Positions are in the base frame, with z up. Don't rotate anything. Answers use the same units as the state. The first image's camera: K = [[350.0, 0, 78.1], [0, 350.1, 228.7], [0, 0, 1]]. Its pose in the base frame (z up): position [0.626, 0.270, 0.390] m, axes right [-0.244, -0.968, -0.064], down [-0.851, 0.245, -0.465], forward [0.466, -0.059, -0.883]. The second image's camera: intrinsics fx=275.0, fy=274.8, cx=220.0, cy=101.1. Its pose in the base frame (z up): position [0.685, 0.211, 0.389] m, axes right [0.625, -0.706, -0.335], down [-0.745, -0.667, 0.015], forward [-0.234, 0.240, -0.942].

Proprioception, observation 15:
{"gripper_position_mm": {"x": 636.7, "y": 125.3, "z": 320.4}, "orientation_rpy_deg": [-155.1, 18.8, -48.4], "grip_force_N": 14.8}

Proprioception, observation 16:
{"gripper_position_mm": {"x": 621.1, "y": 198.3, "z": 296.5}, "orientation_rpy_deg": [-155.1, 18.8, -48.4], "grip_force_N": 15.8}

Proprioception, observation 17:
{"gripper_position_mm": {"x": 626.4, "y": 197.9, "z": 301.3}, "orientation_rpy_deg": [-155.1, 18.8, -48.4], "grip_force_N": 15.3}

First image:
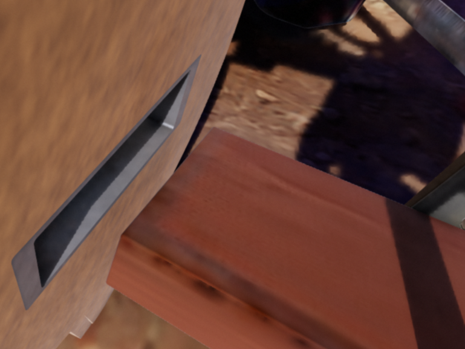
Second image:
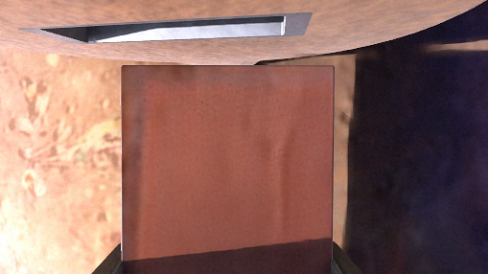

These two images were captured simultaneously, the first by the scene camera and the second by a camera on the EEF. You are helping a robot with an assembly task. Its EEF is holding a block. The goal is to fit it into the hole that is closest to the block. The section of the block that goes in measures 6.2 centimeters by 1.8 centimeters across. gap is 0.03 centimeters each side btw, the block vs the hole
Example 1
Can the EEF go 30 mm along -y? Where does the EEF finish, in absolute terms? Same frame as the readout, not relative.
{"x": 626.4, "y": 167.9, "z": 301.3}
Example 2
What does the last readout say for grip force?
15.3 N
